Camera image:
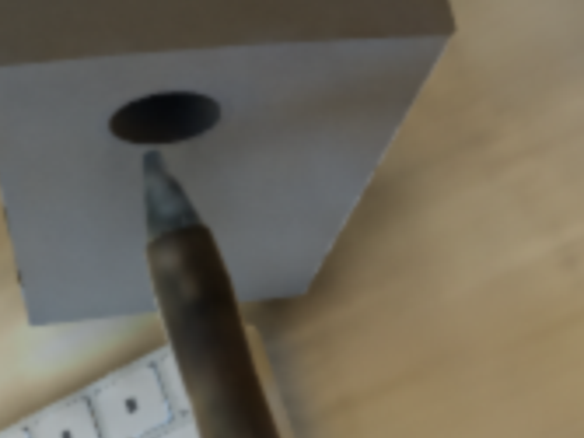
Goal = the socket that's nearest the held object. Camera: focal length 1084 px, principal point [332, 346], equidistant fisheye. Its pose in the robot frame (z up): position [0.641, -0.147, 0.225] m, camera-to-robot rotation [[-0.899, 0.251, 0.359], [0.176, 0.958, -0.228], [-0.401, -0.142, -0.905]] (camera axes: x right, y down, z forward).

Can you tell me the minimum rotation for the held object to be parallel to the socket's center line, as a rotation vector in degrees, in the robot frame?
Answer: [5, 0, -8]
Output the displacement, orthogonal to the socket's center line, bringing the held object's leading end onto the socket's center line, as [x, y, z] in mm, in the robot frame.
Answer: [-4.9, 0.0, 3.5]
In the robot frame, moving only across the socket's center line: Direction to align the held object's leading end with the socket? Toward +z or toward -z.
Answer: +z
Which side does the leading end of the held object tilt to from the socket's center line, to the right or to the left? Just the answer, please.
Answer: left
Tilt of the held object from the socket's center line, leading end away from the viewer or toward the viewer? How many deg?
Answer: toward, 1 degree
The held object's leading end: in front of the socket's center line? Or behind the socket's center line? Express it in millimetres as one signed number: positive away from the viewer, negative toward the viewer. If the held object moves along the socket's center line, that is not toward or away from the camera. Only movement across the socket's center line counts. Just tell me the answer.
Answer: 5
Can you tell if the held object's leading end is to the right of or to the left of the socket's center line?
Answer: left
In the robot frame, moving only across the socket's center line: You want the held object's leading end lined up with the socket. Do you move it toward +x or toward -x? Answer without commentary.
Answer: -x
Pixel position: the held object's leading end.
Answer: [150, 153]
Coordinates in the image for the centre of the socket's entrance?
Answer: [165, 119]
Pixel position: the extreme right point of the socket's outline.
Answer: [222, 111]
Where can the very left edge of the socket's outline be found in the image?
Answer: [108, 127]
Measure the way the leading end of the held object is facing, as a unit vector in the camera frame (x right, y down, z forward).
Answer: [-0.33, -0.93, 0.19]
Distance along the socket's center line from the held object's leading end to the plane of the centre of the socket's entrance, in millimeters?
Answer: 2 mm
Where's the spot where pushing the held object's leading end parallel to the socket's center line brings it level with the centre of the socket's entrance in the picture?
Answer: [148, 139]
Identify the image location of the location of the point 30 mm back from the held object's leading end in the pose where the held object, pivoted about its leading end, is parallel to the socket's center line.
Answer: [180, 366]
